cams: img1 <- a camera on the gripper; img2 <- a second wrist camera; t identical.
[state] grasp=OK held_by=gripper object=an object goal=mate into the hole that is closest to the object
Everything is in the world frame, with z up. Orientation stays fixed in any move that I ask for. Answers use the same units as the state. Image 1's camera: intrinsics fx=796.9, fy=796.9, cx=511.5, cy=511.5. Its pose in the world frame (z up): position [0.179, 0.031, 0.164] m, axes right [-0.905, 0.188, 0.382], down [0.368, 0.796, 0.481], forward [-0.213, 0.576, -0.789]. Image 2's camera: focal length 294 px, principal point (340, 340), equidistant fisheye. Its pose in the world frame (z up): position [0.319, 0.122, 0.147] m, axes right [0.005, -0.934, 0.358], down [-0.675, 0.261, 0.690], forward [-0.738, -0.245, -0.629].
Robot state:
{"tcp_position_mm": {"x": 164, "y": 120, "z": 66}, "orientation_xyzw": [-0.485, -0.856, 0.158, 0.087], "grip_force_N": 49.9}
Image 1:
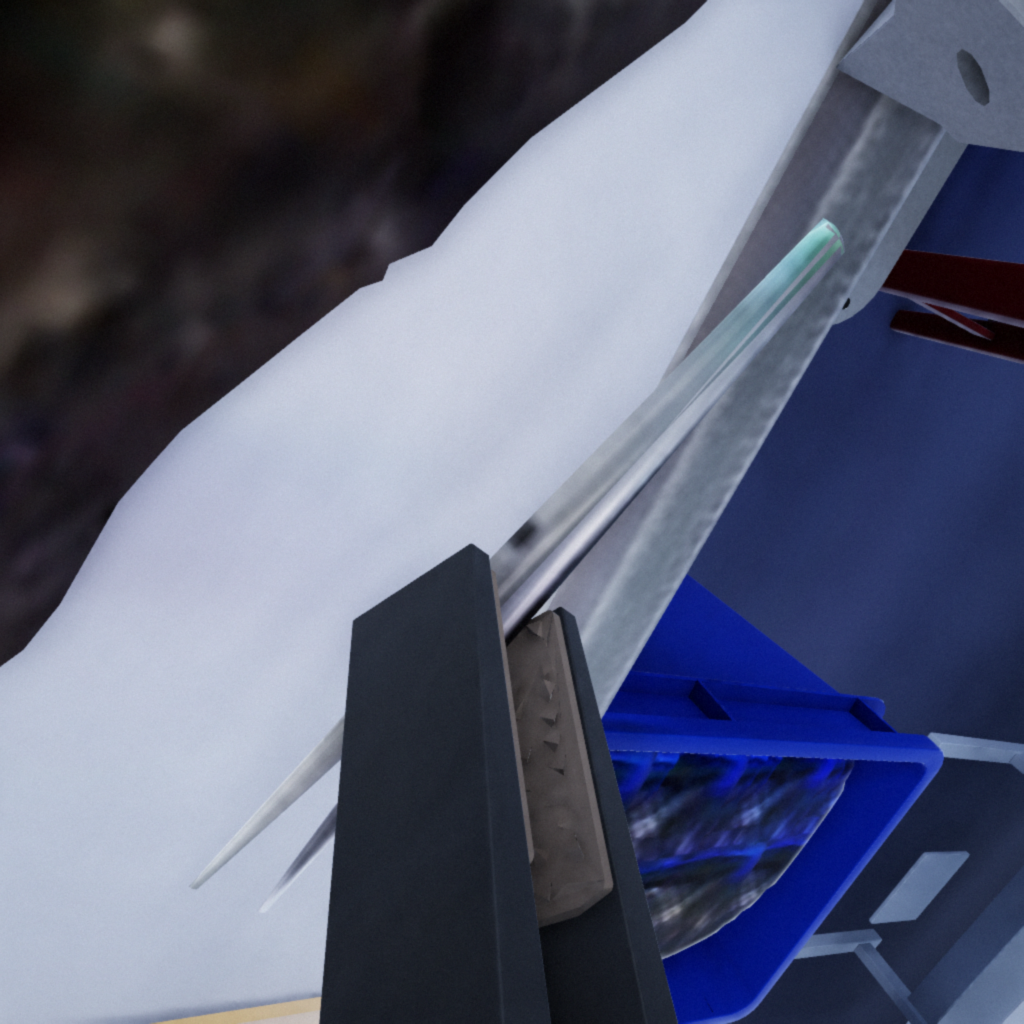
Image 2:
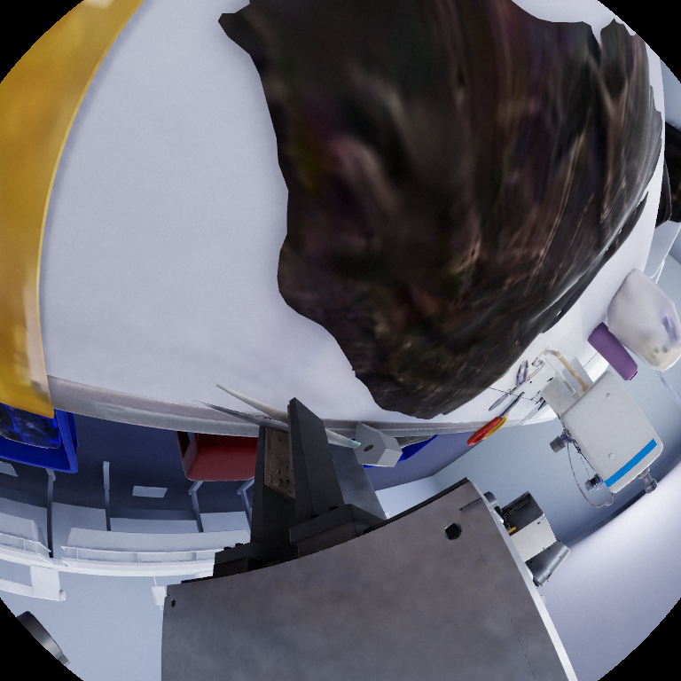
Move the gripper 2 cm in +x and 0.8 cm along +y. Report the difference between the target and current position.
{"x": 20, "y": 8, "z": 0}

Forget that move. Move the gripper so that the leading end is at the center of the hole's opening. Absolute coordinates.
{"x": 136, "y": 105, "z": 62}
